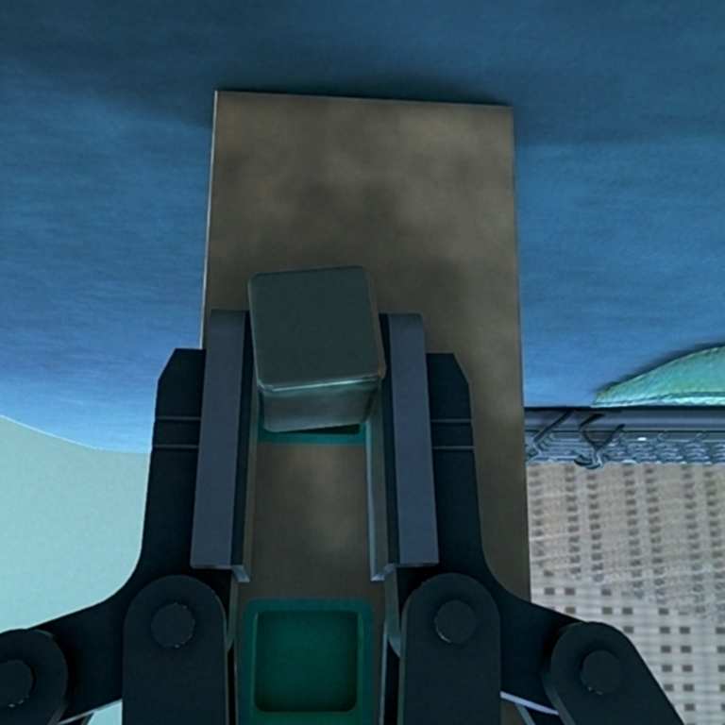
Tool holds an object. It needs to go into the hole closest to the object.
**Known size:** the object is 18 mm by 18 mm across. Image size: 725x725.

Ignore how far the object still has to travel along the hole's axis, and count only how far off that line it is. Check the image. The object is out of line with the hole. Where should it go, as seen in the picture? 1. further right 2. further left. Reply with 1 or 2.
1
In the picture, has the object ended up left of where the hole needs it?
Yes
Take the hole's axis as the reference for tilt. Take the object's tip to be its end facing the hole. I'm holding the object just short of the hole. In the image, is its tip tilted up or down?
Down
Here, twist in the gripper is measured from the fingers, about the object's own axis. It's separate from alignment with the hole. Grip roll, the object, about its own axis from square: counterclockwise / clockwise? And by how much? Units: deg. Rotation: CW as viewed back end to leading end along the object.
counterclockwise, 6.8°
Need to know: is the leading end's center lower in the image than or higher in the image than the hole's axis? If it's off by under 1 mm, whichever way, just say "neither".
lower
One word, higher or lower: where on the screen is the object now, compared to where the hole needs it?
lower
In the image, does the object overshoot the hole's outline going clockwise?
No.
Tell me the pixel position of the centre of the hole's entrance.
[314, 382]
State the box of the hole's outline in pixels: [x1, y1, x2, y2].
[260, 331, 366, 434]
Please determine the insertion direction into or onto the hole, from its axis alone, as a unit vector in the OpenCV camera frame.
[-0.08, 0.23, 0.97]
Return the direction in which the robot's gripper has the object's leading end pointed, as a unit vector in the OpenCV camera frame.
[-0.09, 0.35, 0.93]
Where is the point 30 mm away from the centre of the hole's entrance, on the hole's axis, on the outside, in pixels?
[318, 341]
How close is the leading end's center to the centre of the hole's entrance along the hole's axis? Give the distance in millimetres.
Unclear when looking along the axis: about 2 to 17 mm. A side view would settle it.
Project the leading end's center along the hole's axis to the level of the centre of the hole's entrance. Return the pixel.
[310, 394]
